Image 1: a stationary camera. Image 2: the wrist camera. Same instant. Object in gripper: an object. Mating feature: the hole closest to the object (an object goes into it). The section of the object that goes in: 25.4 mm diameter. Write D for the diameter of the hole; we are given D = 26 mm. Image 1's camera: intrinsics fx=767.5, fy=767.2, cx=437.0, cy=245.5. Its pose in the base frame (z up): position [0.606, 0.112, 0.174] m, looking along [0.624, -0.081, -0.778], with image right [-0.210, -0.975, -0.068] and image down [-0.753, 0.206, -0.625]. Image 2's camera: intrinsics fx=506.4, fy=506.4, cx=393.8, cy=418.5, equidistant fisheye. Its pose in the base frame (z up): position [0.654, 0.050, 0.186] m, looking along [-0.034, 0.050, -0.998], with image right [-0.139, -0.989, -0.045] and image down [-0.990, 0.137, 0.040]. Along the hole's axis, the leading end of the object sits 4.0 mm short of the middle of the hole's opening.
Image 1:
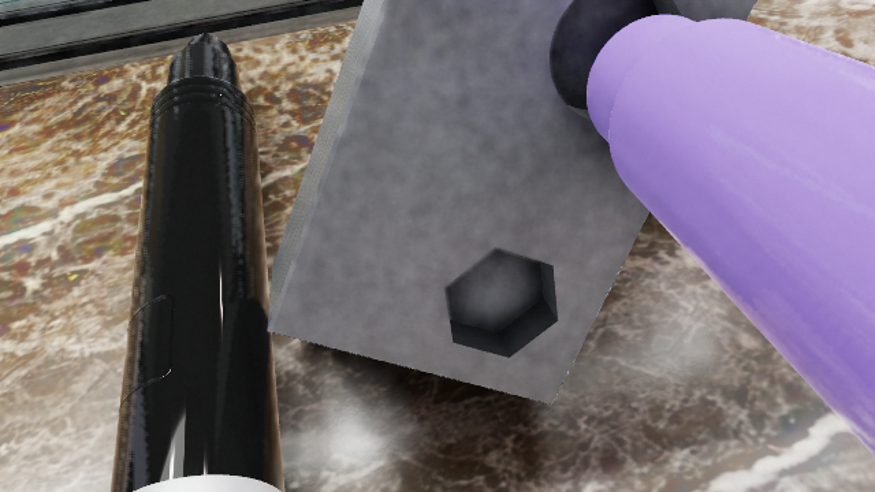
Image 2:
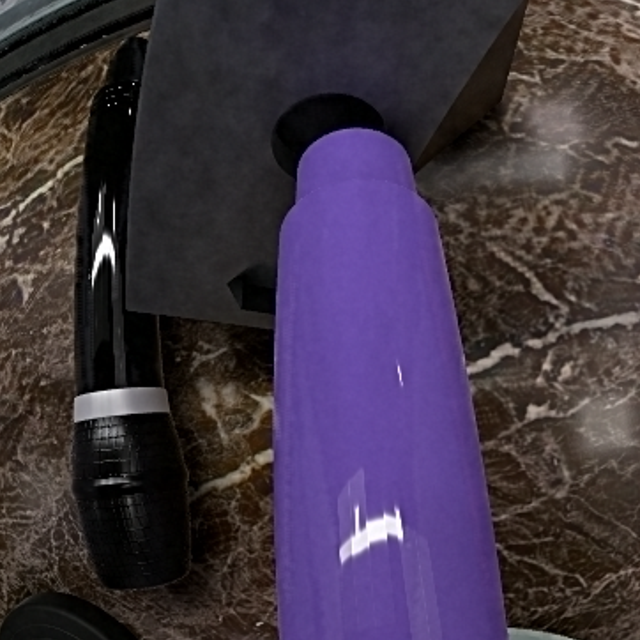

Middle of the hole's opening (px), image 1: x=618, y=52
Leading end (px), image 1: x=651, y=84
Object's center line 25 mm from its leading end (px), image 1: x=715, y=127
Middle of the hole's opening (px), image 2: x=329, y=142
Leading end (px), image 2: x=354, y=169
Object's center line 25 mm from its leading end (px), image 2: x=360, y=252
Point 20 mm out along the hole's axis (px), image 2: x=331, y=197
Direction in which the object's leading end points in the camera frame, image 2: [-0.09, -0.93, 0.36]
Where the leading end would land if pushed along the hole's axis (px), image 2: x=353, y=159
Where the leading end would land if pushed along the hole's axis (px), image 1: x=642, y=80
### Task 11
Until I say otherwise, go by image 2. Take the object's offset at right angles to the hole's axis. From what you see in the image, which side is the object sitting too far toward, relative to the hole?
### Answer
The right
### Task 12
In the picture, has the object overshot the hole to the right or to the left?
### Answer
It has overshot to the right.
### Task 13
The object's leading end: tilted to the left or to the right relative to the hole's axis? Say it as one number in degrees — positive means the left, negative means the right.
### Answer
0
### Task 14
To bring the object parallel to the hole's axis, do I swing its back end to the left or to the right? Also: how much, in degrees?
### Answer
0°
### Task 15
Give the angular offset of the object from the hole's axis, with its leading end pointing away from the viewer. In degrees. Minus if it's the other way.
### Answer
-4
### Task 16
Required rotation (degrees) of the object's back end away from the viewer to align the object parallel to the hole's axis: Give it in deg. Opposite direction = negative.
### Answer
-4
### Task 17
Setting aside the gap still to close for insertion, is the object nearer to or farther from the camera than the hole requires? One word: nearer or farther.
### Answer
farther
